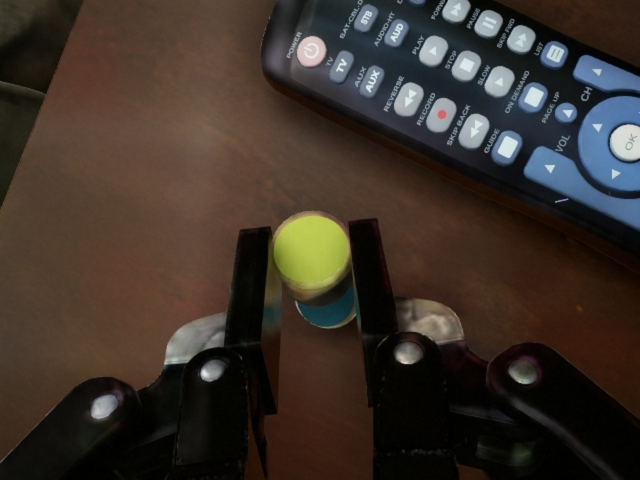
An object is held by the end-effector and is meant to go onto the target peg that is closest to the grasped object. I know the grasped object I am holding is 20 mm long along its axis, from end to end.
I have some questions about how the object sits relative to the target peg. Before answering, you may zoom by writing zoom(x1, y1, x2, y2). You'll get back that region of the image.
zoom(220, 190, 420, 390)
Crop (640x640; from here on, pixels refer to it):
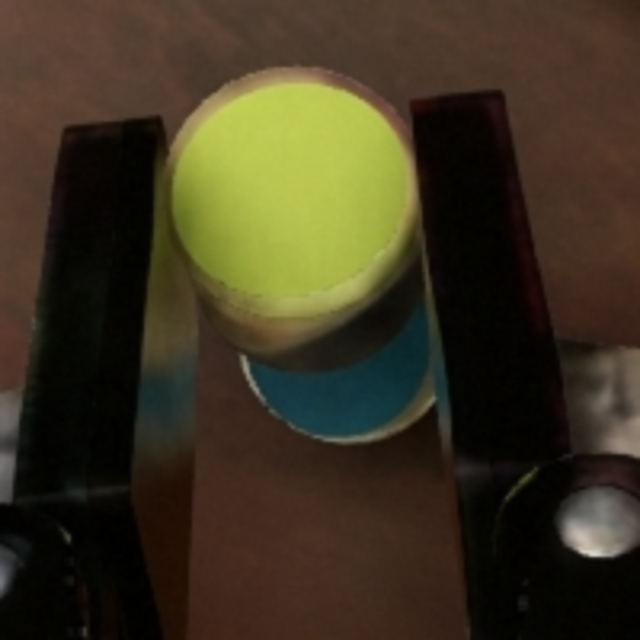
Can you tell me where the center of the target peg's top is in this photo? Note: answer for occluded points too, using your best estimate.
(345, 330)
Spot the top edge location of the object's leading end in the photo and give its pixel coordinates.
(311, 148)
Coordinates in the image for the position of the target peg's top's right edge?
(456, 330)
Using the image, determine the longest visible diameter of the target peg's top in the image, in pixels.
220 px
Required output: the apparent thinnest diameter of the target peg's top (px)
216 px
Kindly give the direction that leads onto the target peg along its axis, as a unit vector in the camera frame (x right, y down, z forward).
[0.04, 0.14, 0.99]
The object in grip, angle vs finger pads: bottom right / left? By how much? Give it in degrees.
0°
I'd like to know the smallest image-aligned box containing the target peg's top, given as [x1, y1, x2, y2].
[236, 222, 454, 441]
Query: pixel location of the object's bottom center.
(310, 260)
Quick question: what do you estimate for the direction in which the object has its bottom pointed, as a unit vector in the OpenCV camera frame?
[0.06, 0.31, 0.95]
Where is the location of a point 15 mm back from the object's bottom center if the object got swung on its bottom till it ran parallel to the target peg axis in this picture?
(300, 240)
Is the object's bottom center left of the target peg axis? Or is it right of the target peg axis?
left
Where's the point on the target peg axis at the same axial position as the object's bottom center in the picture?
(341, 321)
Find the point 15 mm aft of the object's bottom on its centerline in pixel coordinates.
(295, 204)
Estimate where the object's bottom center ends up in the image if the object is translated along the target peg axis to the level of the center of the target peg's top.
(316, 273)
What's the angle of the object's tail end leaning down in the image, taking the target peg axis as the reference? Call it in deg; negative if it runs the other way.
-10
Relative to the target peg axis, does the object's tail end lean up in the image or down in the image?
up
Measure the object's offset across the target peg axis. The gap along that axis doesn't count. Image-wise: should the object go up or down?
Down
